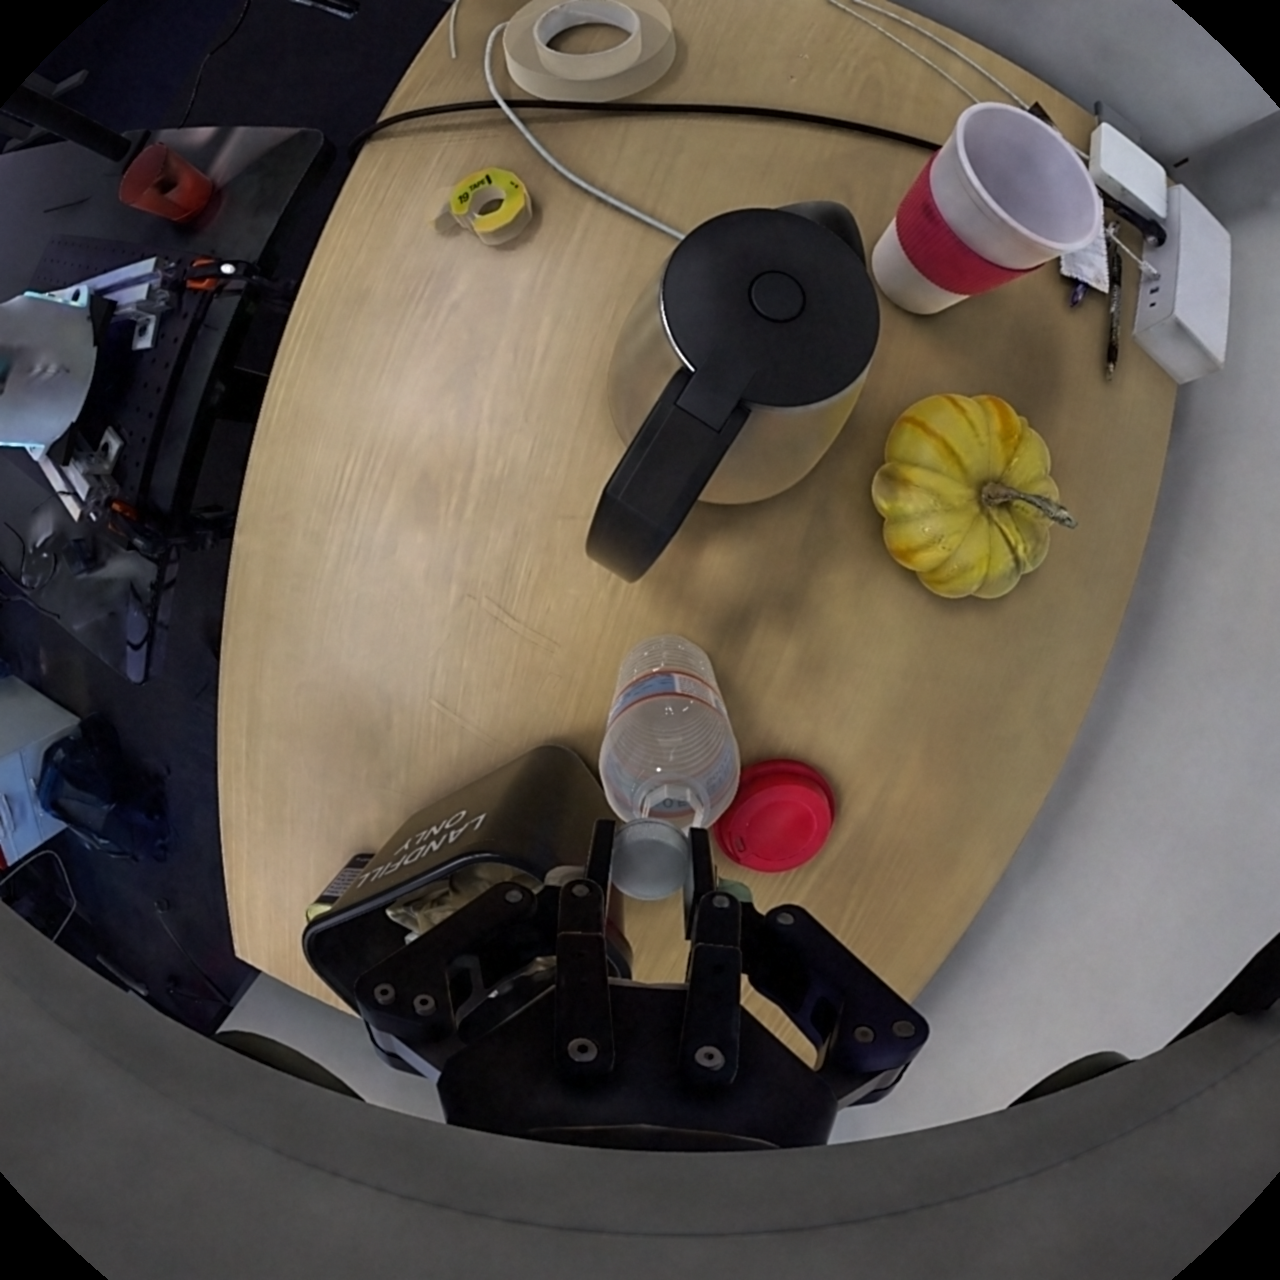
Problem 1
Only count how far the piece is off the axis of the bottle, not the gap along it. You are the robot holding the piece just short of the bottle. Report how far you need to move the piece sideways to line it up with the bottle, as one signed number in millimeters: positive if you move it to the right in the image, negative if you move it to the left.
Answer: +8.3 mm
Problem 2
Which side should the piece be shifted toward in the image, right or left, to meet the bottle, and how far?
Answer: Right, 8.3 mm
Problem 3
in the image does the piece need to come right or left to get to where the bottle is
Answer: right
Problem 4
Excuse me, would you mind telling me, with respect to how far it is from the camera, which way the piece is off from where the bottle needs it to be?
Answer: Too far from the camera
